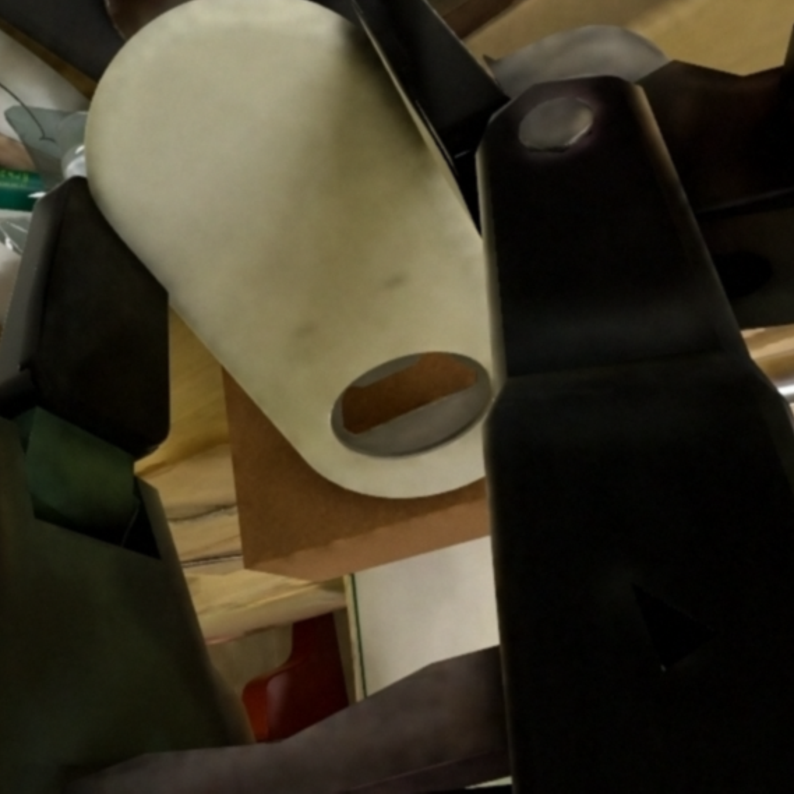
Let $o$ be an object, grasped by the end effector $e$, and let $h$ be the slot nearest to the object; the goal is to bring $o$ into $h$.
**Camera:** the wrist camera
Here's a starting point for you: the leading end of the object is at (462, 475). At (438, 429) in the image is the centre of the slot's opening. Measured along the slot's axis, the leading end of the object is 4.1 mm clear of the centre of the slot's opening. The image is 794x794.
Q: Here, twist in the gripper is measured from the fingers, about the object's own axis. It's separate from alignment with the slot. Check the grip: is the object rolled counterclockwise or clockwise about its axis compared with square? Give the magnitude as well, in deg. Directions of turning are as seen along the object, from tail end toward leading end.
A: clockwise, 0.1°
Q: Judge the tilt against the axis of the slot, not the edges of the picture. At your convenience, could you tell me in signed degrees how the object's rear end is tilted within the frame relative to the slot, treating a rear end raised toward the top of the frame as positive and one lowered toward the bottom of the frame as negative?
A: +23.1°
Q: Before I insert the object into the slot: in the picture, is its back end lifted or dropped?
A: Lifted
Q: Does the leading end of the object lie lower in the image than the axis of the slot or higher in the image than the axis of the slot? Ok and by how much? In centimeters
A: lower, 1.12 cm
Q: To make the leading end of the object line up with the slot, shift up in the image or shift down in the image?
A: up
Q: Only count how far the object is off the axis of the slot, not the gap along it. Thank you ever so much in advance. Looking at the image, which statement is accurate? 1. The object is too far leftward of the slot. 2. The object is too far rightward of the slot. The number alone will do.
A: 2
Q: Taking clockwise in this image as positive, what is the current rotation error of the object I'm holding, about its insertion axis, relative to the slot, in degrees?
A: -3.0°
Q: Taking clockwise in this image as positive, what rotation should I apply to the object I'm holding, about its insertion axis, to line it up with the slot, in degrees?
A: +3.0°
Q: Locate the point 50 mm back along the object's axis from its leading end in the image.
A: (350, 308)
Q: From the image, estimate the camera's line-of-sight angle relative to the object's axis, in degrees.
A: 39.5°
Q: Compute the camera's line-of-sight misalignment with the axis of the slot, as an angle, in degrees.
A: 18.5°
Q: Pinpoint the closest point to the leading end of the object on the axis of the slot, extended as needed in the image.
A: (435, 424)
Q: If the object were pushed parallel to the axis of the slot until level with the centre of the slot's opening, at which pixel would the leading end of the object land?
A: (465, 479)
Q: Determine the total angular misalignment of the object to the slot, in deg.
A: 25.3°
